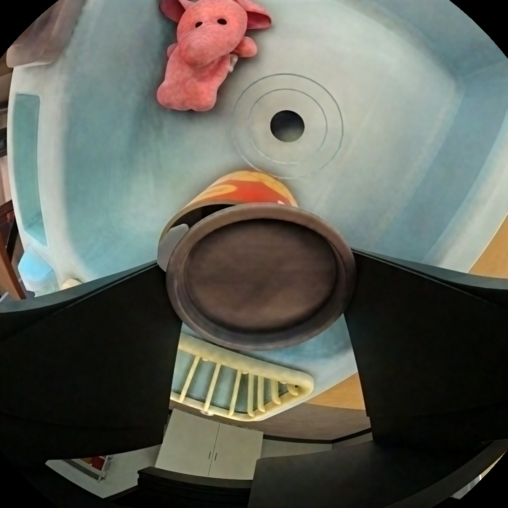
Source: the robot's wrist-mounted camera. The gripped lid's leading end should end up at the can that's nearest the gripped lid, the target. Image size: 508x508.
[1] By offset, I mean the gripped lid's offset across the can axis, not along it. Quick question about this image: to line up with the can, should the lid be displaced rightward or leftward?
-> It should be displaced leftward.

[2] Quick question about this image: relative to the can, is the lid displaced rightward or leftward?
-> It's displaced rightward.

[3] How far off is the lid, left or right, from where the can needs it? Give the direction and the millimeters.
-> 12.6 mm right

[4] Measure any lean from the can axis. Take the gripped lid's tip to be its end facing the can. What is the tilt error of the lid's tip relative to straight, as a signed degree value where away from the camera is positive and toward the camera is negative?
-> +3°

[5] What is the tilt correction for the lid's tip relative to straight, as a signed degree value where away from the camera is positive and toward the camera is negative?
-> -3°

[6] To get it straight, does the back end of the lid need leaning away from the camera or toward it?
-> Away from the camera

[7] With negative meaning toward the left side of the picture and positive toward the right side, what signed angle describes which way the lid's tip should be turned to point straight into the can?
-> +8°

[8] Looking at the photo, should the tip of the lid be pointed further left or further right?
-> It should be pointed further right.

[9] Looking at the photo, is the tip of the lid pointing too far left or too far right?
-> It's pointing too far left.

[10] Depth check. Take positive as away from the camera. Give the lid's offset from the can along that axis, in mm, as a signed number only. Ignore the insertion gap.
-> -3.8

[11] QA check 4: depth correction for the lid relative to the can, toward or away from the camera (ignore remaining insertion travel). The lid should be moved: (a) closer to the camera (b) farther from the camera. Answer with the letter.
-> b
